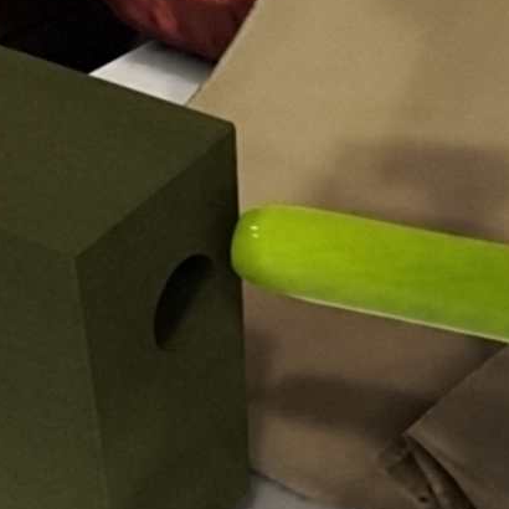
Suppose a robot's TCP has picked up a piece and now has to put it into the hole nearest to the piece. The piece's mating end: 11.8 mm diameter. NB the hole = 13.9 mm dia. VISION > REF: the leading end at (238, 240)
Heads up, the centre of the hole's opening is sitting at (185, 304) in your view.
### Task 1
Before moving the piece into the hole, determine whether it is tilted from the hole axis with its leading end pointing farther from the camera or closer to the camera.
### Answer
closer

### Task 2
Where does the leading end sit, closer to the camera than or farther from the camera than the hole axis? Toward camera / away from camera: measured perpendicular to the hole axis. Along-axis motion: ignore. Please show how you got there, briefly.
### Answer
Leading end at (238, 240), hole at (185, 304)
Gap along the axis ≈ 3.6 mm
Pushed straight in, it lands at (216, 231)
Its miss has a component of 2.6 px farther from the camera
Scale that way ≈ 3.69 px/mm
Offset = 2.6 / 3.69 = 0.7 mm
=> farther

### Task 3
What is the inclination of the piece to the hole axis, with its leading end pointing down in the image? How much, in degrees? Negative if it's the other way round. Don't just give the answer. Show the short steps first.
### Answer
Leading end at (238, 240)
30 mm back along its center line: (465, 284)
If it were straight, that would be at (444, 316)
The difference has a component of 39.3 px up in the image
At about 8.11 px/mm, that's 39.3 / 8.11 = 4.8 mm
Its rear end leans asin(4.8 / 30) = 9° that way, so its leading end points down in the image
=> 9
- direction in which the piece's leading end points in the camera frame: [-0.96, -0.20, 0.20]
